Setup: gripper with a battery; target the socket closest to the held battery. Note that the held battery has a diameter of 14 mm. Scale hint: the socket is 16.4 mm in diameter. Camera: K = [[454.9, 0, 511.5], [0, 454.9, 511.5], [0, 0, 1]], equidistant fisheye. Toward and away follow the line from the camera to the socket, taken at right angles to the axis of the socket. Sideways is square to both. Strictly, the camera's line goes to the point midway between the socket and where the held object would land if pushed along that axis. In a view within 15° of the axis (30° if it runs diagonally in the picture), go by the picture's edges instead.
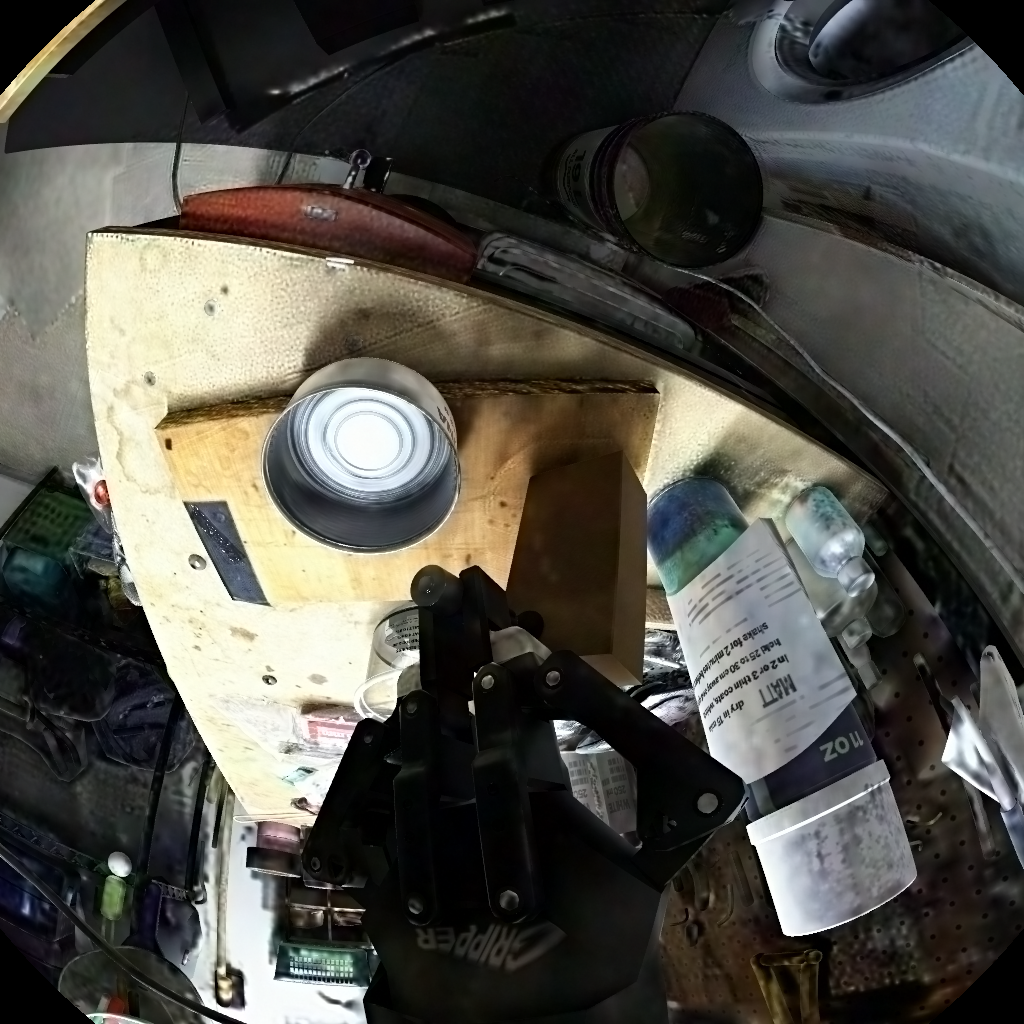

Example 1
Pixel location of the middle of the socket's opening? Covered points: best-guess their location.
[525, 629]

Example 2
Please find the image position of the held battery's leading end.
[502, 624]

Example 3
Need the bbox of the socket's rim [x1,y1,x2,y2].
[507, 610, 543, 648]

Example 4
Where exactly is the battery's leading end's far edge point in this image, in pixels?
[491, 615]

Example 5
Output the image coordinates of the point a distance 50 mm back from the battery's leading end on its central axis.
[425, 583]

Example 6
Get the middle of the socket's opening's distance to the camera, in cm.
18.0 cm

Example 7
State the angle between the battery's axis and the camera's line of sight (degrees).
32°

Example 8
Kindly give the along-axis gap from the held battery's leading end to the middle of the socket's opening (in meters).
0.0053 m

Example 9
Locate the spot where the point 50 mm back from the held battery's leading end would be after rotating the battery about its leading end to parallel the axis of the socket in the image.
[419, 556]

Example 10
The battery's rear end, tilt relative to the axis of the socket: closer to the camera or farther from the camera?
closer

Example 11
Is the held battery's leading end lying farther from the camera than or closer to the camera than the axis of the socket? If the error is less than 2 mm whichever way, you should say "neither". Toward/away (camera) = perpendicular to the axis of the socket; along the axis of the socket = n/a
farther

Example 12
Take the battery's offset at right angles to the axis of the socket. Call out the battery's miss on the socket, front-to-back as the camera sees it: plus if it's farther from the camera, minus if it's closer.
+6.0 mm
